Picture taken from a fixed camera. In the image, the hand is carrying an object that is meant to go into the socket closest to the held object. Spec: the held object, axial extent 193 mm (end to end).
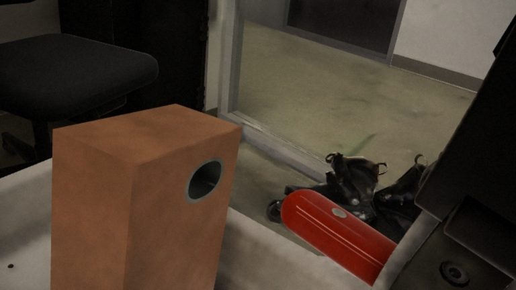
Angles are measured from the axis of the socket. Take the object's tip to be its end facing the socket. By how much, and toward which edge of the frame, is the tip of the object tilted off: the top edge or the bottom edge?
11° toward the top edge
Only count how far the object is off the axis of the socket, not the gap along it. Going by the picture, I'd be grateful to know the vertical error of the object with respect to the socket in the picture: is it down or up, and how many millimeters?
Up, 4.2 mm
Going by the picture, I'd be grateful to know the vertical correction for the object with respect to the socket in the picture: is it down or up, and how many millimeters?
Down, 4.2 mm
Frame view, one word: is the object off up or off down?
up
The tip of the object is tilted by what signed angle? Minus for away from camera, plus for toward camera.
-3°
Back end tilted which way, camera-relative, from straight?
Toward the camera.
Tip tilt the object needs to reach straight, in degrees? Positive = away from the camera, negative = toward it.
-3°
